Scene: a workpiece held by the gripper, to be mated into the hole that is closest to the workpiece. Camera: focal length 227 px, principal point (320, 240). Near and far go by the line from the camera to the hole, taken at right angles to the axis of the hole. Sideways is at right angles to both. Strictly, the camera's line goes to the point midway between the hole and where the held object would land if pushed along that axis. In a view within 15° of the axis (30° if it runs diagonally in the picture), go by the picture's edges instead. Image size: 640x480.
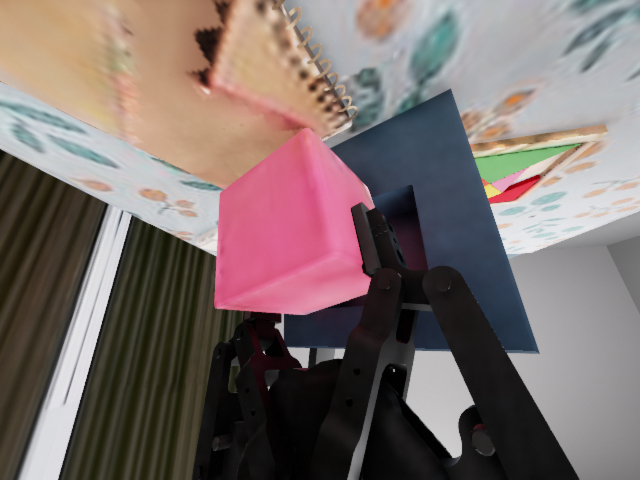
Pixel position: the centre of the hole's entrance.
(364, 249)
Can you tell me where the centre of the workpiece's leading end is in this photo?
(336, 251)
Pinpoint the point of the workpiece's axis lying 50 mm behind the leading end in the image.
(289, 226)
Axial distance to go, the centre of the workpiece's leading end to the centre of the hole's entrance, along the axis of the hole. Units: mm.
2.3 mm
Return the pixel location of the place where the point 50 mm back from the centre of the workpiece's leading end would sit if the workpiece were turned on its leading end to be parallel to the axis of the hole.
(290, 229)
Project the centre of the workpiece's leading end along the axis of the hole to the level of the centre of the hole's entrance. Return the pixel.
(338, 251)
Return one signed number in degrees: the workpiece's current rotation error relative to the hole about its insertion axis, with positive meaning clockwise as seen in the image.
-12
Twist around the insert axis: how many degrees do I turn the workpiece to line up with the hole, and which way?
12°, clockwise
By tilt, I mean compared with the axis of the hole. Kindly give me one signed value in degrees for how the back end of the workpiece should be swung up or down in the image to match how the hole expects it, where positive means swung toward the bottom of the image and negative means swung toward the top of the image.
+2°
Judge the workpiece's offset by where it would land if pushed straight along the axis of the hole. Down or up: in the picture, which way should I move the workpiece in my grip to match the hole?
up
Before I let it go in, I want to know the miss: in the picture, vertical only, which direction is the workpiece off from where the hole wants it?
Down
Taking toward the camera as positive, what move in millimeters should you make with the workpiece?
17.2 mm
